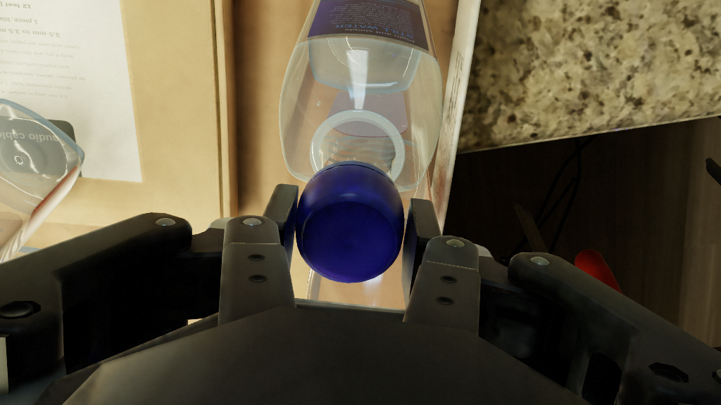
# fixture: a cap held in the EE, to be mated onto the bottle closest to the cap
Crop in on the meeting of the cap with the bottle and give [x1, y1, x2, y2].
[280, 110, 430, 260]
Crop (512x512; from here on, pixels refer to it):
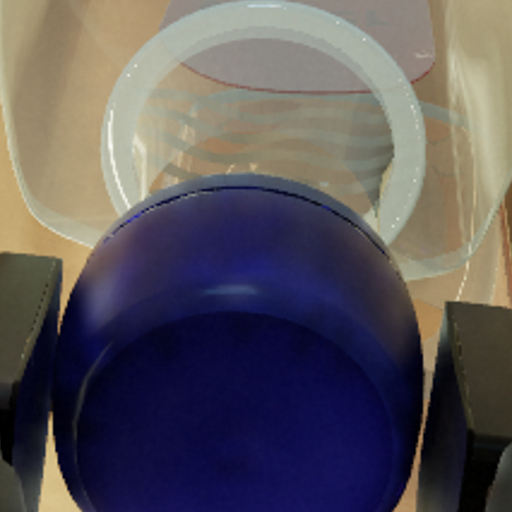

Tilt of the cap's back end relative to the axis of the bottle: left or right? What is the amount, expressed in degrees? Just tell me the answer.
0°
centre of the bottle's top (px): (257, 240)

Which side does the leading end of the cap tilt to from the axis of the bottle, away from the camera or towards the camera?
away

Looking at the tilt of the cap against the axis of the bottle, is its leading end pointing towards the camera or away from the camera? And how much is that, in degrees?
away, 3°
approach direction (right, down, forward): [0.03, -0.51, 0.86]
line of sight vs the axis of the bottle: 28°
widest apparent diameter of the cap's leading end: 340 px
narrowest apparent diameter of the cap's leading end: 298 px

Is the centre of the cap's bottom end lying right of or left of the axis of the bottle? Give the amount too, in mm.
left, 0.8 mm

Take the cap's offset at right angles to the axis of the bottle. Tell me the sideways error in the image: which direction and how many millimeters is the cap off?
Left, 0.8 mm
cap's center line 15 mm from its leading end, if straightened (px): (235, 414)
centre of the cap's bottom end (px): (242, 322)
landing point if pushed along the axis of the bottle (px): (248, 244)
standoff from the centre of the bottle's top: 14.6 mm
